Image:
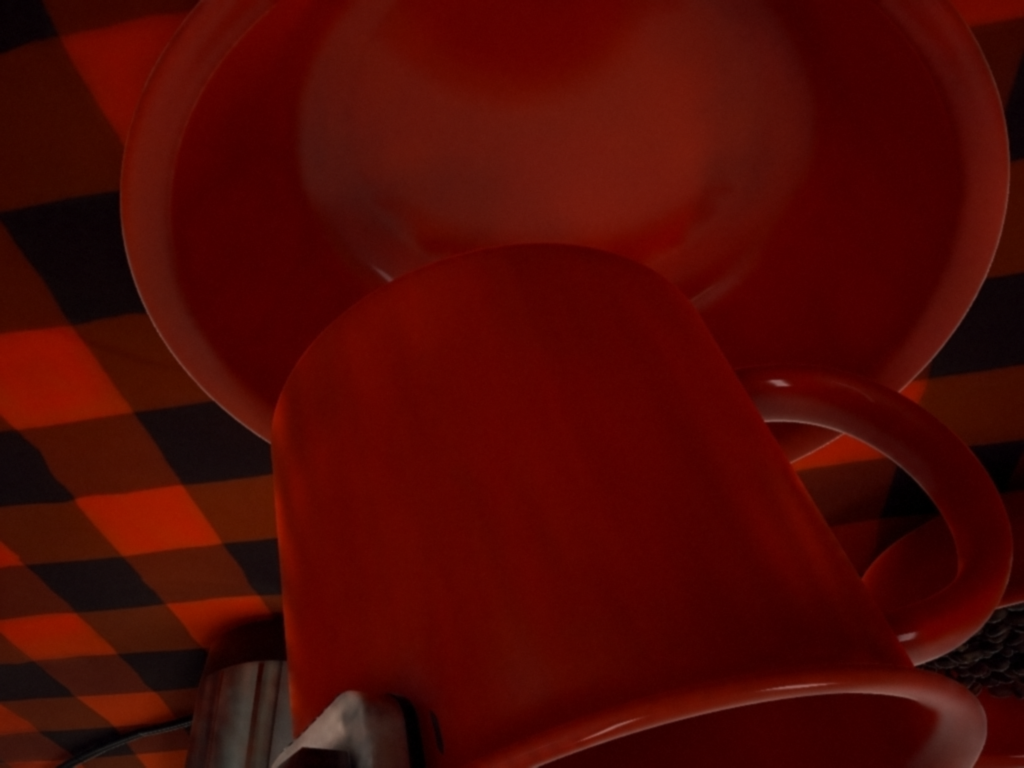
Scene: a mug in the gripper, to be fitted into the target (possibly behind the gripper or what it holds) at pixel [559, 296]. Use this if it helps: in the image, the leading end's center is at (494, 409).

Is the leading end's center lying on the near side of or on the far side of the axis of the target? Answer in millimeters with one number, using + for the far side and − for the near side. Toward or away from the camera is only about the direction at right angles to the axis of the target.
2.7
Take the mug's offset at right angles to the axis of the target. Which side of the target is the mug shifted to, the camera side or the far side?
The far side, 2.7 mm.
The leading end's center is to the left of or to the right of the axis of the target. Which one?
Left
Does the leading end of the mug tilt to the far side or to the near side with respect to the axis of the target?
Far side
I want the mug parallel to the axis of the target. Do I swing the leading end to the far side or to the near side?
Near side
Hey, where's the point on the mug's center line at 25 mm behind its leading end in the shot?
(530, 520)
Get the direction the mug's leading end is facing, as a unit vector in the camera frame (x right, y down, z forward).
[-0.25, -0.71, 0.66]
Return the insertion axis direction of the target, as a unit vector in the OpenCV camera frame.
[-0.01, -0.77, 0.64]
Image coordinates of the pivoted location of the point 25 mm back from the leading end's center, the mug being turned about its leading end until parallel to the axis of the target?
(494, 529)
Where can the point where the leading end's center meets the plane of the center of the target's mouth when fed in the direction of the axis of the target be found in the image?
(495, 307)
